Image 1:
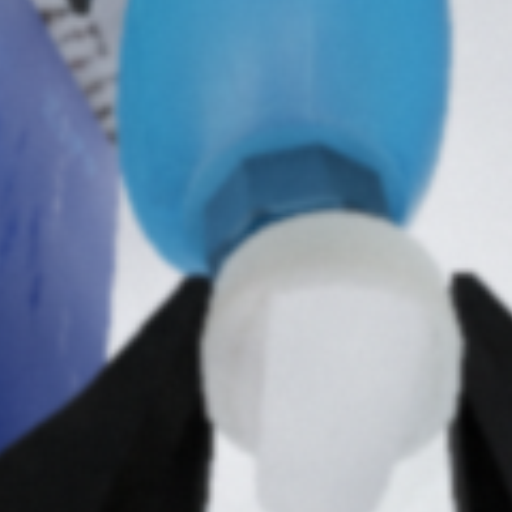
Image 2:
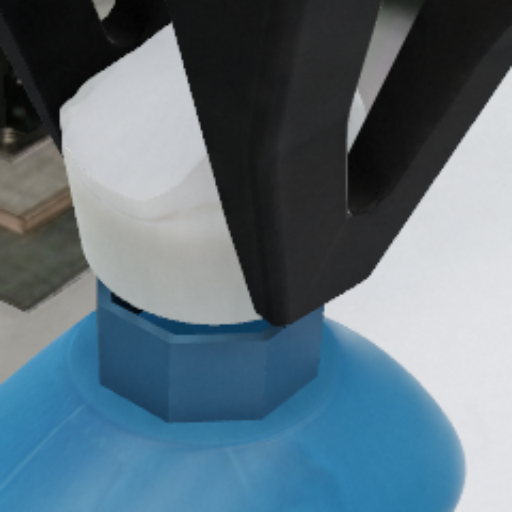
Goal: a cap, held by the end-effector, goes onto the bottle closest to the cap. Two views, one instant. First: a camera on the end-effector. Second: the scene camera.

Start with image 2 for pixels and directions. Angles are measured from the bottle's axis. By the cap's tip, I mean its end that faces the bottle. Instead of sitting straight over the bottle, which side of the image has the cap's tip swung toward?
Right
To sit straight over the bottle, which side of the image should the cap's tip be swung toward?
Left
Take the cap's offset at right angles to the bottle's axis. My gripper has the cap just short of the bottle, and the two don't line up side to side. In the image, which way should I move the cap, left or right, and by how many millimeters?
Left, 1.1 mm
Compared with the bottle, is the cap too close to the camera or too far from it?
Too far
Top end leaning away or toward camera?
toward
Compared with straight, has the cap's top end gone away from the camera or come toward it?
Toward
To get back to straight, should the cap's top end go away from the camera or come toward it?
Away
